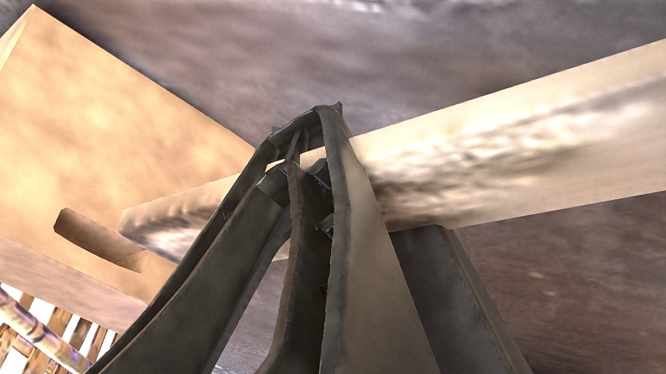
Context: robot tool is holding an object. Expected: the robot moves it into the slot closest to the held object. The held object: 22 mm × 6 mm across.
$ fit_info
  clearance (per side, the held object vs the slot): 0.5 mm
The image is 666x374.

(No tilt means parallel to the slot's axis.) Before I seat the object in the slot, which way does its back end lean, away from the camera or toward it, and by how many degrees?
Away from the camera, by 2 degrees.
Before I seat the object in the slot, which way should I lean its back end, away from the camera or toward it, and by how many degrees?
Toward the camera, by 2 degrees.
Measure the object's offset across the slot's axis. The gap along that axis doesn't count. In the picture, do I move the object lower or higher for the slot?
Move it higher in the picture.
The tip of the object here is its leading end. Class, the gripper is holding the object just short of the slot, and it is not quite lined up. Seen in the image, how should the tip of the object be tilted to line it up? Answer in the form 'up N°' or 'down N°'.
down 4°
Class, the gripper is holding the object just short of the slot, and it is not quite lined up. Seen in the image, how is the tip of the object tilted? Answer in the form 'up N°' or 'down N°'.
up 4°
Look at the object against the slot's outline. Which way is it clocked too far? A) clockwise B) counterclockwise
B
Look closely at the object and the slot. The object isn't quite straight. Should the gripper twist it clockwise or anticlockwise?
clockwise
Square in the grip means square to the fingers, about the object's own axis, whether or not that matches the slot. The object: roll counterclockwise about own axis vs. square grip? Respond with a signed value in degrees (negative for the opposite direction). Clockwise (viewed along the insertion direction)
+8
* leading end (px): [165, 243]
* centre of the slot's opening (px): [103, 242]
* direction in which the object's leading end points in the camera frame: [-0.70, 0.18, 0.69]
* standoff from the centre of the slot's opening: 26 mm
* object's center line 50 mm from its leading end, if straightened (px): [329, 184]
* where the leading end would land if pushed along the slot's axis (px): [107, 263]
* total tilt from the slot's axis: 4 degrees
